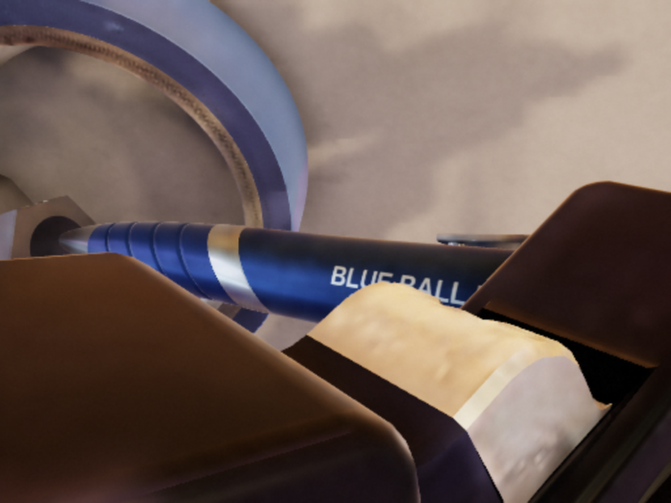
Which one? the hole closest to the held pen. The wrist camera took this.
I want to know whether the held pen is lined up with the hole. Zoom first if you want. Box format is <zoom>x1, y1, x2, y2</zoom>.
<zoom>0, 140, 210, 350</zoom>
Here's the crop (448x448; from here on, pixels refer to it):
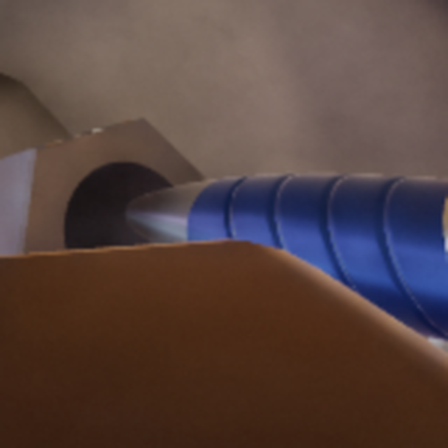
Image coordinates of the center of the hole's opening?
(130, 235)
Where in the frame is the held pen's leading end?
(139, 213)
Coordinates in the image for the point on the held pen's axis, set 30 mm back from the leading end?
(356, 247)
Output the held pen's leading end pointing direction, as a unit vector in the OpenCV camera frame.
[-0.78, -0.10, 0.62]
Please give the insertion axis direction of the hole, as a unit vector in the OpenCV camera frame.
[-0.79, 0.15, 0.60]
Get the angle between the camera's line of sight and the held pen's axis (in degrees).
32°
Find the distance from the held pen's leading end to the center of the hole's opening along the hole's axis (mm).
0.8 mm
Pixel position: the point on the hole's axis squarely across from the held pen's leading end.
(135, 234)
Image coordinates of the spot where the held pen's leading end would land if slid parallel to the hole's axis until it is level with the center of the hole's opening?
(134, 214)
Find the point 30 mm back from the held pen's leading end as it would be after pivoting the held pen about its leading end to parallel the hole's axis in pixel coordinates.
(361, 151)
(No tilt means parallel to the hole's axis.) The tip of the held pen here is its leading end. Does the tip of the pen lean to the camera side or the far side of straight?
It leans to the far side, by 5°.
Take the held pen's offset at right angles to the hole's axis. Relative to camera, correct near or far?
Near
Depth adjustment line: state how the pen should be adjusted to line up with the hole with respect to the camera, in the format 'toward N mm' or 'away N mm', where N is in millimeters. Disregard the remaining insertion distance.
toward 1.0 mm
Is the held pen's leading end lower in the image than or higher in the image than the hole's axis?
higher
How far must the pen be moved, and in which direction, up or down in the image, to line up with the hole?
1.7 mm down
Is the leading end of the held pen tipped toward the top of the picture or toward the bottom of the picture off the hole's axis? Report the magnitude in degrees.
up, 13°
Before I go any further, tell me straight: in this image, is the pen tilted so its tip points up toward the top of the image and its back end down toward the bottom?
Yes
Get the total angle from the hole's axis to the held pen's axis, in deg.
14°
